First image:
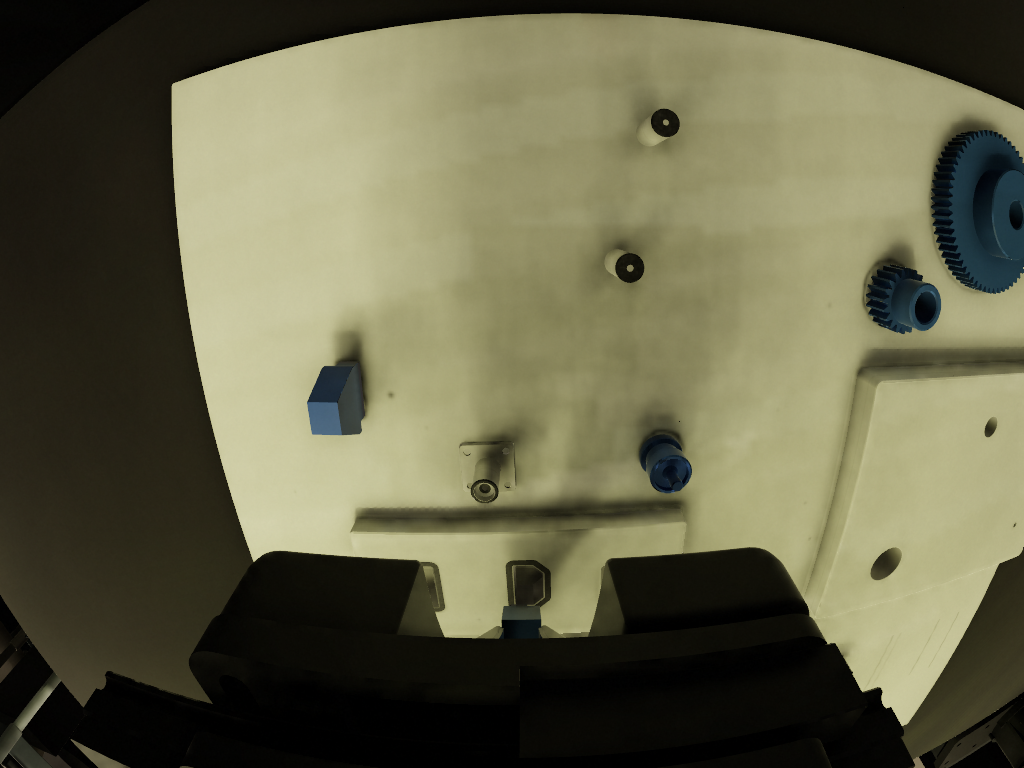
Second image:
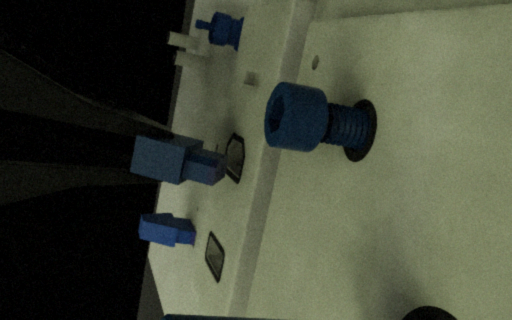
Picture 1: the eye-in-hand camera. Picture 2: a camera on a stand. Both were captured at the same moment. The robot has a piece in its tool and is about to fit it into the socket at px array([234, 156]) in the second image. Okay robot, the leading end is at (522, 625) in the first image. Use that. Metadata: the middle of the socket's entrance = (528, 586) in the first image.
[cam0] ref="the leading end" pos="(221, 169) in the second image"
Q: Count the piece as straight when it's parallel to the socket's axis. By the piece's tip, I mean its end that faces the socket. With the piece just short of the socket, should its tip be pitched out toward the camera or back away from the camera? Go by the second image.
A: Back away from the camera
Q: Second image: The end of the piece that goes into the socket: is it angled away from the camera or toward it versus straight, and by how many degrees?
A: Toward the camera, 27°
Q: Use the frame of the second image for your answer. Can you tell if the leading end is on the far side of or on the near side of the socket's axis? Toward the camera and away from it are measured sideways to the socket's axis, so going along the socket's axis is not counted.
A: Near side
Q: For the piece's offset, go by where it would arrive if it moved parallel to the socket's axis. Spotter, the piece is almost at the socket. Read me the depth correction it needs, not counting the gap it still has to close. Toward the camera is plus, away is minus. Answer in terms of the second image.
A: -12 mm
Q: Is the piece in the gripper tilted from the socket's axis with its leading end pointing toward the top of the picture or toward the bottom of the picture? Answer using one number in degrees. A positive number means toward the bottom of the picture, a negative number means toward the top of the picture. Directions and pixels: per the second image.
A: +6
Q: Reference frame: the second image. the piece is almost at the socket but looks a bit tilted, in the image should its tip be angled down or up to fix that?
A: its tip should be angled up.
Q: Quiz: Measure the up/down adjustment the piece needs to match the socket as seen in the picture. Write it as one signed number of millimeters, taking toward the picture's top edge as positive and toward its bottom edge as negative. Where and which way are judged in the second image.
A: +5 mm
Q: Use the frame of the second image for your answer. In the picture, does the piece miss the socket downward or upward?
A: It misses downward in the picture.
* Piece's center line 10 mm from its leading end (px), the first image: (521, 634)
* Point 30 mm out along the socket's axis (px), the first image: (529, 648)
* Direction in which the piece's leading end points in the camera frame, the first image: [0.02, 0.17, 0.99]
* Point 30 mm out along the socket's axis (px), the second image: (149, 143)
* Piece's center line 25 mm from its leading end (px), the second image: (150, 151)
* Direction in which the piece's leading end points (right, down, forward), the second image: [0.96, 0.25, -0.14]
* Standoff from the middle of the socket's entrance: 7 mm
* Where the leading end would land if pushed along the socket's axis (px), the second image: (242, 172)
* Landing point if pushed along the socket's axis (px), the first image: (522, 612)
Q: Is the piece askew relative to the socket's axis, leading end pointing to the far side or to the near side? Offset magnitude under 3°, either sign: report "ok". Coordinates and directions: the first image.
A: Far side
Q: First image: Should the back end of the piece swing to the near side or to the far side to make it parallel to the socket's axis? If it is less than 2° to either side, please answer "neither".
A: Far side
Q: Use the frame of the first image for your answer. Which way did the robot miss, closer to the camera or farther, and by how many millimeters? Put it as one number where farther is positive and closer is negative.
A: +13 mm
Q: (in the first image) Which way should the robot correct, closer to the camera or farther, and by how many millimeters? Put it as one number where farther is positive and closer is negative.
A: -13 mm
